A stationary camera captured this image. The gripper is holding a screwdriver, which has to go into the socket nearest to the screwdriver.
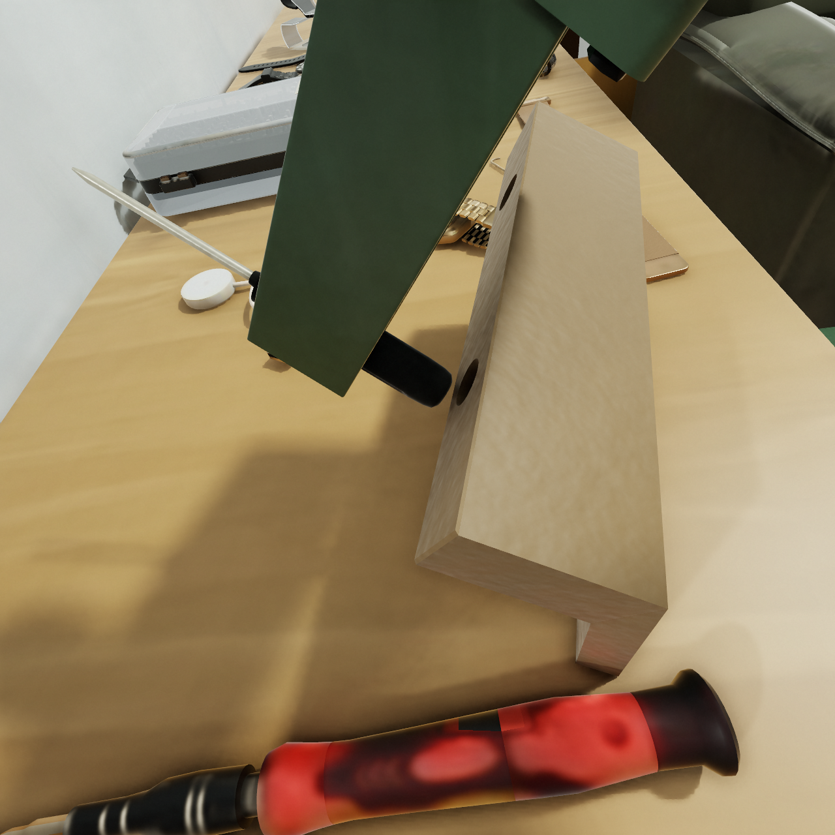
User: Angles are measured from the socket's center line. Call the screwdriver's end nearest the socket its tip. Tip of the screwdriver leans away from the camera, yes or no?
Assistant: No
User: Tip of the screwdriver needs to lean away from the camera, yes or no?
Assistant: Yes
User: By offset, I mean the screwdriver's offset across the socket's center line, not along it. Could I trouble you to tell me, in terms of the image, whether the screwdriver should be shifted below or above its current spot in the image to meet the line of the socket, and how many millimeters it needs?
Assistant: Above, 4.1 mm
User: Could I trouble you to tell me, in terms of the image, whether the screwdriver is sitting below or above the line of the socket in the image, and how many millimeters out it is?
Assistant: Below, 4.1 mm
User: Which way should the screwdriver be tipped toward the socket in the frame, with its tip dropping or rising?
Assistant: rising
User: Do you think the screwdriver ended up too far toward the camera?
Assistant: No
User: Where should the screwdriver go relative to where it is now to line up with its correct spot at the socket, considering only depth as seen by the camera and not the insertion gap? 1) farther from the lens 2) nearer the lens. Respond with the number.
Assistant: 2
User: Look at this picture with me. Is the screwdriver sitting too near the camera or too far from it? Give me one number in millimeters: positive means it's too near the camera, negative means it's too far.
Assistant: -8.6 mm
